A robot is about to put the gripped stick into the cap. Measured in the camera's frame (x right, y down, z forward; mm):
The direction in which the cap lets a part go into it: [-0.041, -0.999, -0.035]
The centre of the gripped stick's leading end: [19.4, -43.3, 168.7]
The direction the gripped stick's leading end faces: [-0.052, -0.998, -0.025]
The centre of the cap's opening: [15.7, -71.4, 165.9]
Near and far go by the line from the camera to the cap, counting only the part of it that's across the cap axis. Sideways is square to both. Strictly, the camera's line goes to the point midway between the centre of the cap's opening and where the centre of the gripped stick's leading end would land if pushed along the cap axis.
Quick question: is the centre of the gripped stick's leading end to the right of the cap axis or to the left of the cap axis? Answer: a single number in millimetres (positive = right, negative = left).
2.3
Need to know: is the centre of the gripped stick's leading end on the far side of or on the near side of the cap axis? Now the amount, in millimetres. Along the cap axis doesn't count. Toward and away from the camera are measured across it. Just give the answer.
far side, 2.1 mm
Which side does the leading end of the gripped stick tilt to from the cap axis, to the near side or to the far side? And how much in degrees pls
0°
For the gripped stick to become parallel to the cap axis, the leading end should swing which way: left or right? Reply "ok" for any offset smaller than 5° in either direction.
ok
